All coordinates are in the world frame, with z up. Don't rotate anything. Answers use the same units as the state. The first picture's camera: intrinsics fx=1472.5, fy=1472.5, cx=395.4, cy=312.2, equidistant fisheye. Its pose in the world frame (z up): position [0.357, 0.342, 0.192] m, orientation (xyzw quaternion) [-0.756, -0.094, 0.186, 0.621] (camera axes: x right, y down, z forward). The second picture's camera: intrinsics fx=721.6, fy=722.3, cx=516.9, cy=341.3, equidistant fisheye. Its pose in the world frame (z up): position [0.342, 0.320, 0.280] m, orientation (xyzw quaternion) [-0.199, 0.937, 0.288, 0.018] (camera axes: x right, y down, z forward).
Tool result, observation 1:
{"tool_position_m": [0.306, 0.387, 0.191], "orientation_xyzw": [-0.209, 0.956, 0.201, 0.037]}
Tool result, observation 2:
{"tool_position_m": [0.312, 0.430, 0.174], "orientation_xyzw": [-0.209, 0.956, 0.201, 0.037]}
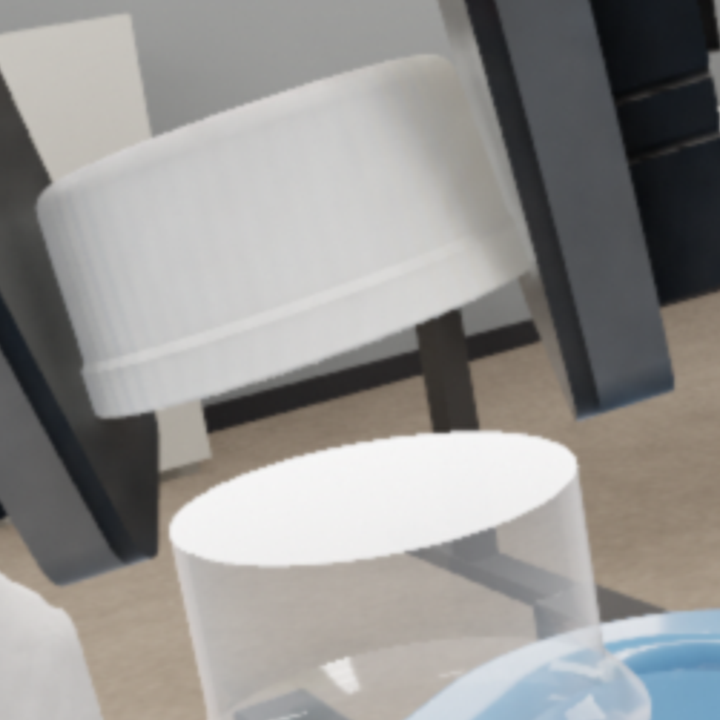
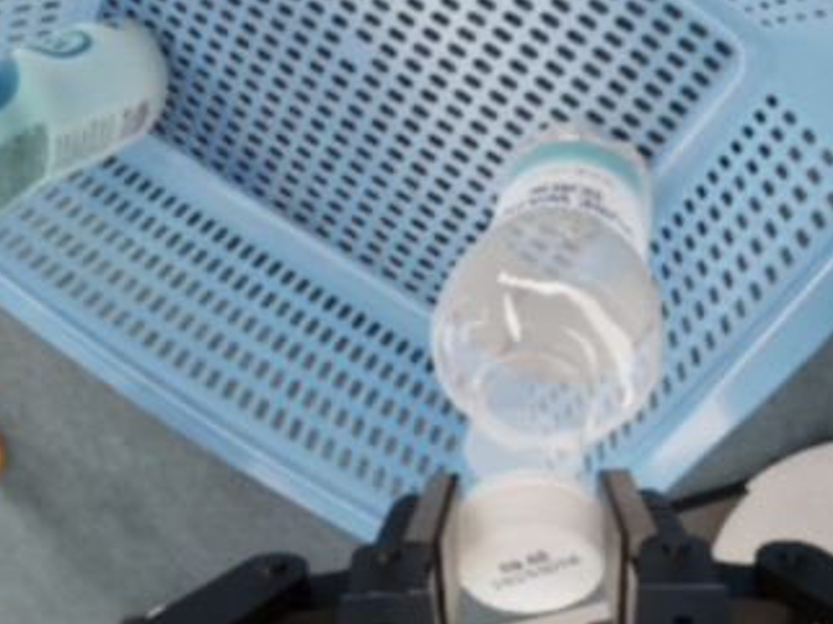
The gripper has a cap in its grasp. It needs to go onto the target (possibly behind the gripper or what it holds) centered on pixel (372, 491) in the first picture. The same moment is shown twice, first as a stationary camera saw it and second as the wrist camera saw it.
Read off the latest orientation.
[-0.209, 0.956, 0.201, 0.037]

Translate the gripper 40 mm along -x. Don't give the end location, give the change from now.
[-0.040, 0.000, 0.000]

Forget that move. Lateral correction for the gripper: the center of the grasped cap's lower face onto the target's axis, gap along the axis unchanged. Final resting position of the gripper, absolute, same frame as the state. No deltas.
[0.318, 0.422, 0.174]

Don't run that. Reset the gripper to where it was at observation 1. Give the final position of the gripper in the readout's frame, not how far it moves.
[0.306, 0.387, 0.191]
